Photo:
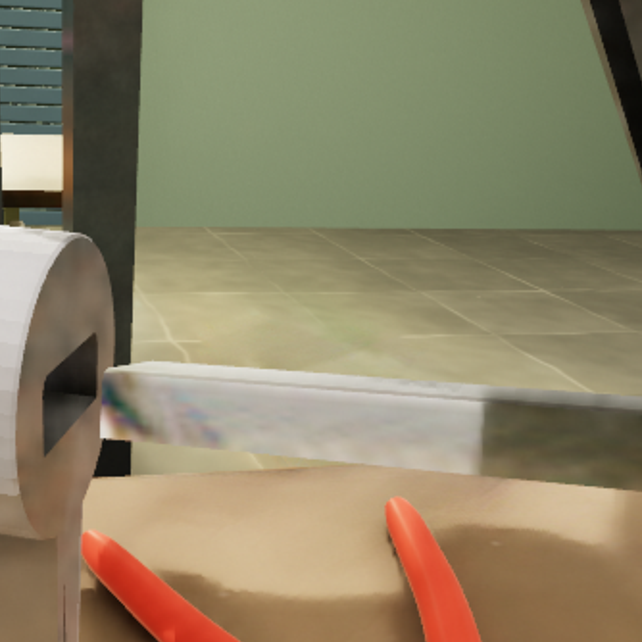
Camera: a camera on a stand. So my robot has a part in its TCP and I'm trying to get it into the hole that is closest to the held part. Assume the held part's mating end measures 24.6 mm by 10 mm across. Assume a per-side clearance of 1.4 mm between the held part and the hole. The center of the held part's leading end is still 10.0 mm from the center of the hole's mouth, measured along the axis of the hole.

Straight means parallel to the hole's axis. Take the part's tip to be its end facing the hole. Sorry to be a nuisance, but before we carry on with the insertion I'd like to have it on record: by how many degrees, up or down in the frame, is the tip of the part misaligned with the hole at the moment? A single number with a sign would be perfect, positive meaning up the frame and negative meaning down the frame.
-2°
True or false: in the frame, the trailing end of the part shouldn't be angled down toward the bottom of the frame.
False
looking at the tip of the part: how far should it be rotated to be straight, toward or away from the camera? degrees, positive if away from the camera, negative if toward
-5°
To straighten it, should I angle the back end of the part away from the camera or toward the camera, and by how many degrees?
Away from the camera, 5 degrees
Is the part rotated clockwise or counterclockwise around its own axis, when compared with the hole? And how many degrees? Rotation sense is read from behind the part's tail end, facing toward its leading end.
clockwise, 14°
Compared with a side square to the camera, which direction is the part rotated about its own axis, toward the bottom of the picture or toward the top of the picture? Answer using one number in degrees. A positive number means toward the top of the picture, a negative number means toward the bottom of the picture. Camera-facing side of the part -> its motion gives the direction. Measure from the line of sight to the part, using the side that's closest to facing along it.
-7
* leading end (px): (128, 396)
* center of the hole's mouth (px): (72, 389)
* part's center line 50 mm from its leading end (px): (459, 424)
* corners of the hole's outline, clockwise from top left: (42, 379), (98, 328), (96, 397), (43, 458)
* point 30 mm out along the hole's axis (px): (255, 413)
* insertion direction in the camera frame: [-0.97, -0.13, 0.18]
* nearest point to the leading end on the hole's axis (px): (132, 397)
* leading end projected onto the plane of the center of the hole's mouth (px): (68, 388)
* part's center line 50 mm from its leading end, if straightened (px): (455, 438)
